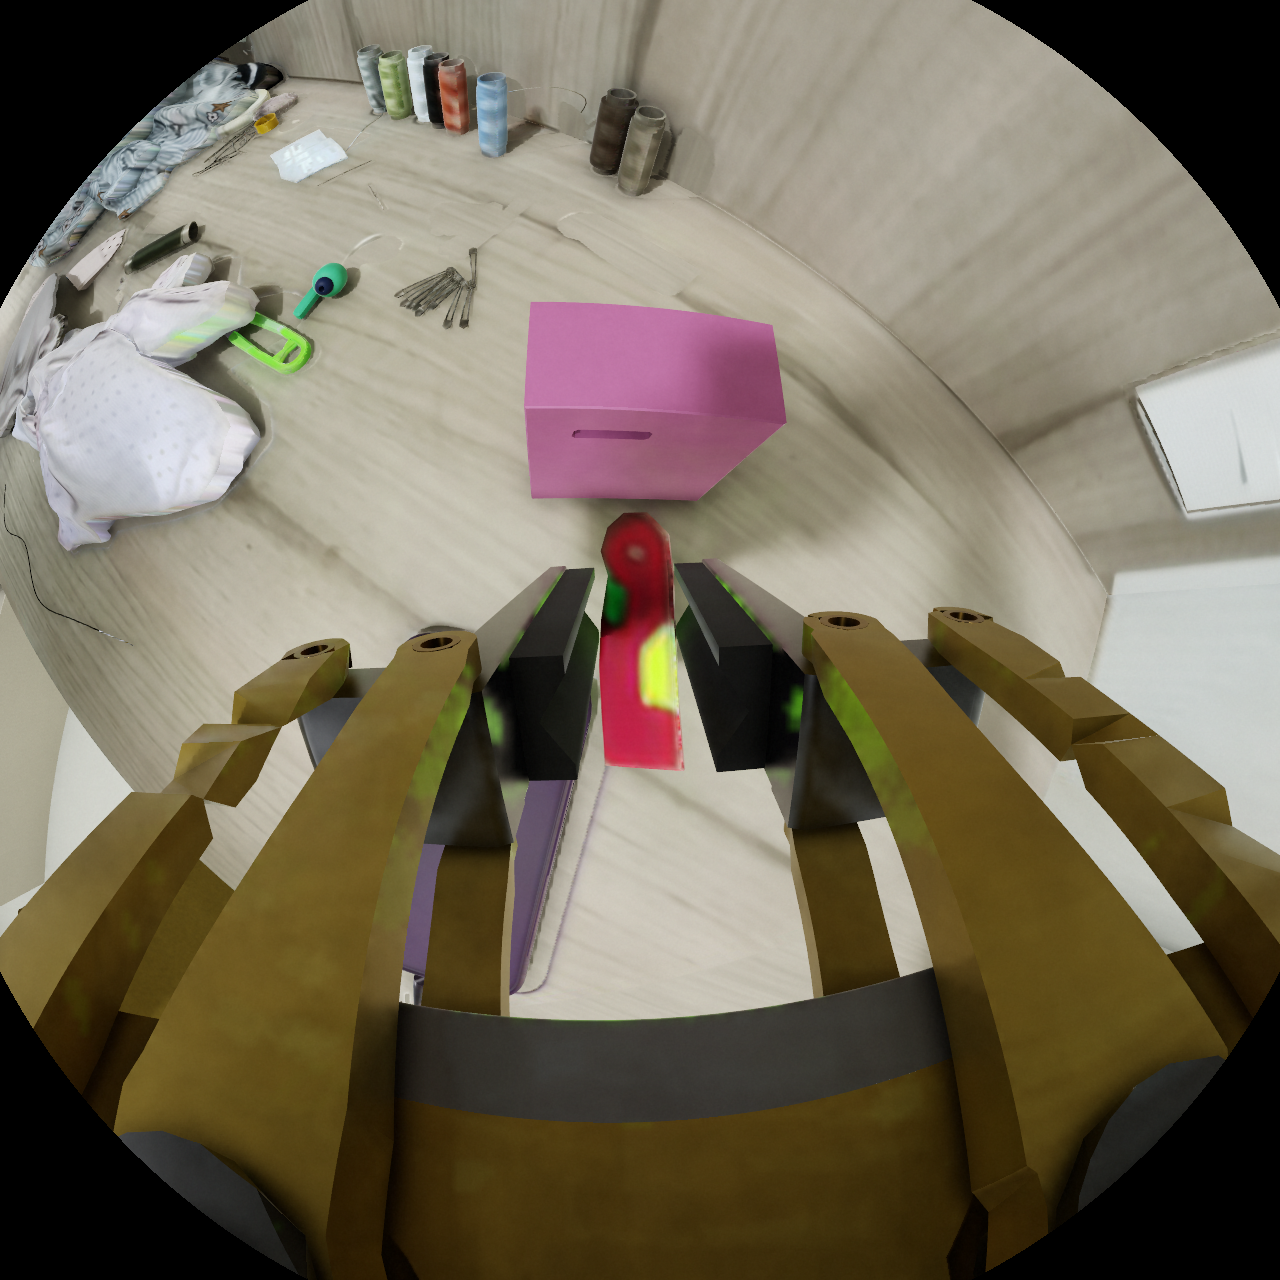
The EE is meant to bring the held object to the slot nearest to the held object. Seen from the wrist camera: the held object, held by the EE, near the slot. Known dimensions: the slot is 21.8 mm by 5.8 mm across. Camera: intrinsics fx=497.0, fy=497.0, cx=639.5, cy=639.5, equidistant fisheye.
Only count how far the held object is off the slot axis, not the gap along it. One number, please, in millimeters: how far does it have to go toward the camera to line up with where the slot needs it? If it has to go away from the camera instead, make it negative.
+7.9 mm
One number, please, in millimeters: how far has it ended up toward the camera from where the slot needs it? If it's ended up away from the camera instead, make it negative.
-7.9 mm
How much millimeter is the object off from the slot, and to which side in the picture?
5.6 mm to the right
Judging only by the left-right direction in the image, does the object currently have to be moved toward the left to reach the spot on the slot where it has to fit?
Yes
